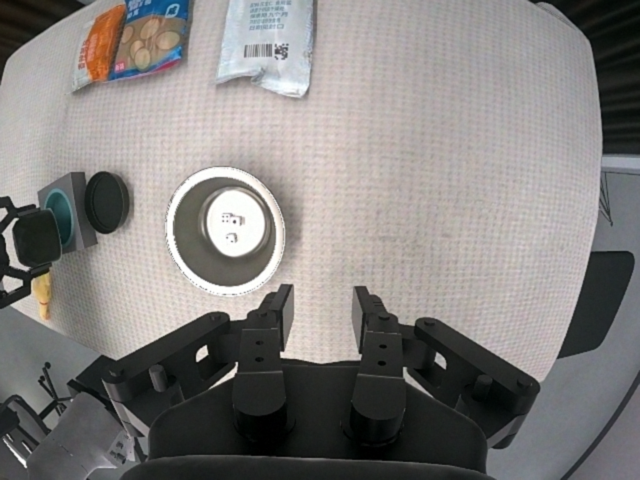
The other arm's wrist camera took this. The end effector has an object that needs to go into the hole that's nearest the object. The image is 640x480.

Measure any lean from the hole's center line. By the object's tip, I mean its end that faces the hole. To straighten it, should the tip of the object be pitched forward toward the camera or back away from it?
The tip should be pitched back away from the camera.
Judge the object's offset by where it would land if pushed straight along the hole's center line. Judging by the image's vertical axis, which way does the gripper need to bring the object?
Up
